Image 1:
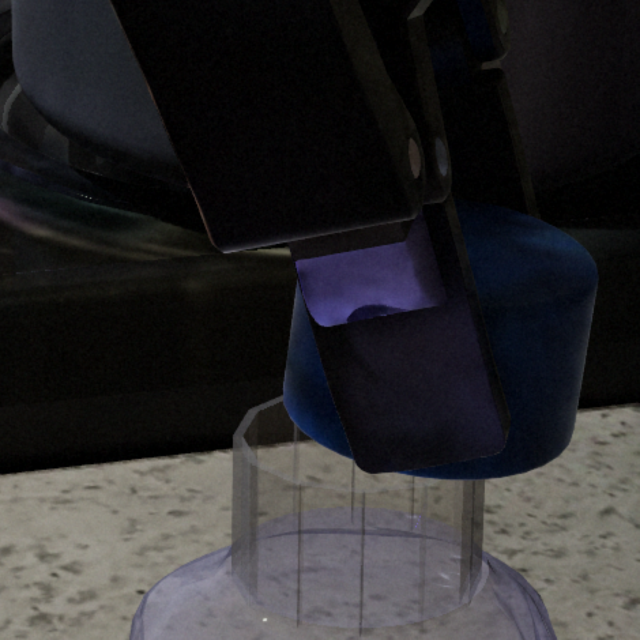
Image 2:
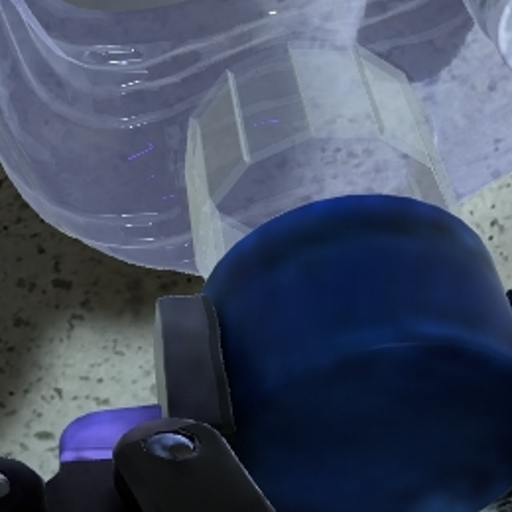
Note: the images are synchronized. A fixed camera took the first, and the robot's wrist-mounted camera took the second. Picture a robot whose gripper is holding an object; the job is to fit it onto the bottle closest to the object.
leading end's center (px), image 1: (426, 419)
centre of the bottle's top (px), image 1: (359, 437)
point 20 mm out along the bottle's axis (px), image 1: (362, 309)
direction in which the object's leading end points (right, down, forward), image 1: [-0.10, 0.92, 0.39]
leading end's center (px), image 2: (343, 303)
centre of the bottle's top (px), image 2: (326, 239)
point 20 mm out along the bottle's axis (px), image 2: (352, 338)
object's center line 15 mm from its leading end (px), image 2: (363, 386)
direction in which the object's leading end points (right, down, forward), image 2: [-0.08, -0.73, 0.68]
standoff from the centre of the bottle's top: 2.6 mm
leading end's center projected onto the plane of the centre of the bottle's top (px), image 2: (340, 291)
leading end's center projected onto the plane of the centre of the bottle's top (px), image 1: (425, 435)

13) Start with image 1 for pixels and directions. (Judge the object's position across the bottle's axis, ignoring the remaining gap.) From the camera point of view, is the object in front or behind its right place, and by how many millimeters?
Behind, 1.3 mm

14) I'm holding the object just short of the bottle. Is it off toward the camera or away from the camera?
It's off away from the camera.

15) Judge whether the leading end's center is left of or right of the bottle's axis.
right

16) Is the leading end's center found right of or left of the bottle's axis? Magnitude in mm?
9.5 mm right
